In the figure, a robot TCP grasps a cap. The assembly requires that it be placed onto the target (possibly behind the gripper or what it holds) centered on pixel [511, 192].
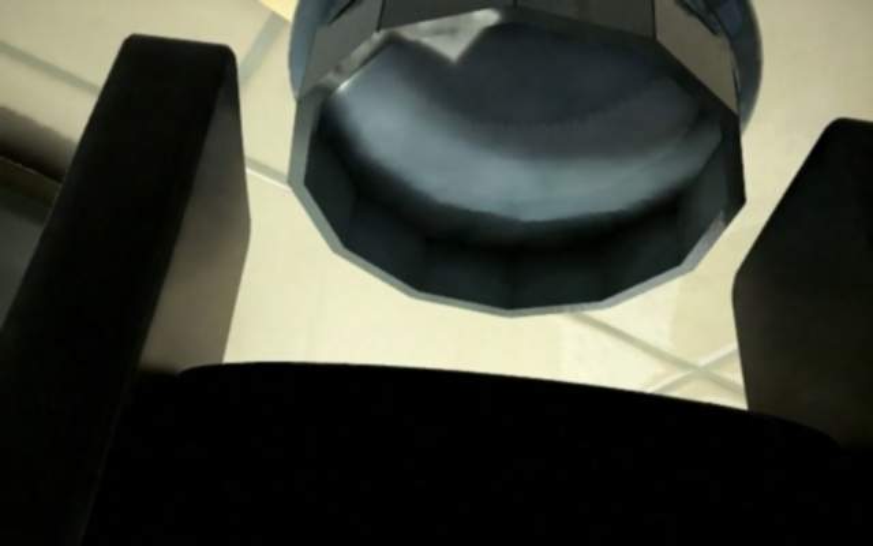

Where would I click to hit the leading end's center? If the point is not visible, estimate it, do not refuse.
(496, 417)
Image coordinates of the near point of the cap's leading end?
(496, 371)
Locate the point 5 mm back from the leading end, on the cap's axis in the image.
(489, 490)
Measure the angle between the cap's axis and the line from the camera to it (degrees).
84.5
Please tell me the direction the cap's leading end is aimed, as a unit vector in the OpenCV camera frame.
[0.11, -0.96, 0.24]
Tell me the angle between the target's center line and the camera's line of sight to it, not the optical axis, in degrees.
49.1
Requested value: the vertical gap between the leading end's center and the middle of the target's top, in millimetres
21.3
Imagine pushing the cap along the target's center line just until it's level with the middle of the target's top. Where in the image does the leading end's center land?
(512, 187)
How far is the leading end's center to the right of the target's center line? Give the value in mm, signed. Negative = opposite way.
0.1
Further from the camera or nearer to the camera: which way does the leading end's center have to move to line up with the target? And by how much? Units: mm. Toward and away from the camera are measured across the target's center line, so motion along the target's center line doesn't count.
0.5 mm further
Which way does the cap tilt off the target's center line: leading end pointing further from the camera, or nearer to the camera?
nearer
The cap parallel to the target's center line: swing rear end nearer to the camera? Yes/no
yes
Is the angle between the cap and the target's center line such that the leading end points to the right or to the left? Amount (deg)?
1.0 degrees right
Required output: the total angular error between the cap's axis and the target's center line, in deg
21.6
